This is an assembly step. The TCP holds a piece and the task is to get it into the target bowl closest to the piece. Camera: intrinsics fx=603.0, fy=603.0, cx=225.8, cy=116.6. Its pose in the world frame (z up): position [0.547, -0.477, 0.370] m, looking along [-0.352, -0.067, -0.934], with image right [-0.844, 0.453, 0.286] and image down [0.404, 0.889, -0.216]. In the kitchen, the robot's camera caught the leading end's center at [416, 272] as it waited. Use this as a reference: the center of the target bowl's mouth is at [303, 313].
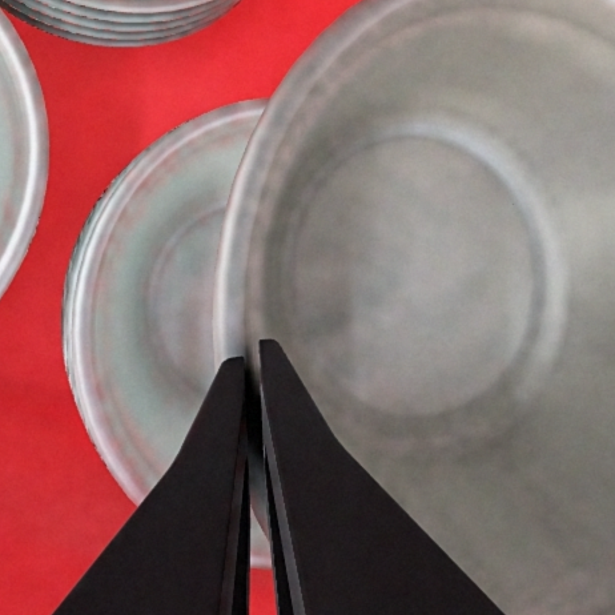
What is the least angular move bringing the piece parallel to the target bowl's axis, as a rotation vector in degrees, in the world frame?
[3, -3, 0]
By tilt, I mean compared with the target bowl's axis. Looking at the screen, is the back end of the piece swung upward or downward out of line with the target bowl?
downward
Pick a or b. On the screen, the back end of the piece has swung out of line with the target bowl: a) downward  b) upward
a
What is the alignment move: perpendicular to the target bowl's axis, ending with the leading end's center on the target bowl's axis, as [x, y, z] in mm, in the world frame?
[24.2, 2.6, 0.0]
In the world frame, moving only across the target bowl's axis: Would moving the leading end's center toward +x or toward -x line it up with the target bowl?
+x
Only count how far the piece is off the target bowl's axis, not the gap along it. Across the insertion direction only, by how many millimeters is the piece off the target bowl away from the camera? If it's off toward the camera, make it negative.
+18.3 mm
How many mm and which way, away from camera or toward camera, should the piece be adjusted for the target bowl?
18.3 mm toward the camera.
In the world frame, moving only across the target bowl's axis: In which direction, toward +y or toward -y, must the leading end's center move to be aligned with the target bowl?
+y
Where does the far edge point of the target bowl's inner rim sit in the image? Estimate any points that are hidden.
[477, 331]
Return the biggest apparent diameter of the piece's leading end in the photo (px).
313
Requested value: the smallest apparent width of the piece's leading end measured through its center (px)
269
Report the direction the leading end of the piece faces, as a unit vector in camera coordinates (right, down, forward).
[-0.26, 0.14, 0.96]
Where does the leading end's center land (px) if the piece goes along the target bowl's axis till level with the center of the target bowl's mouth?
[355, 269]
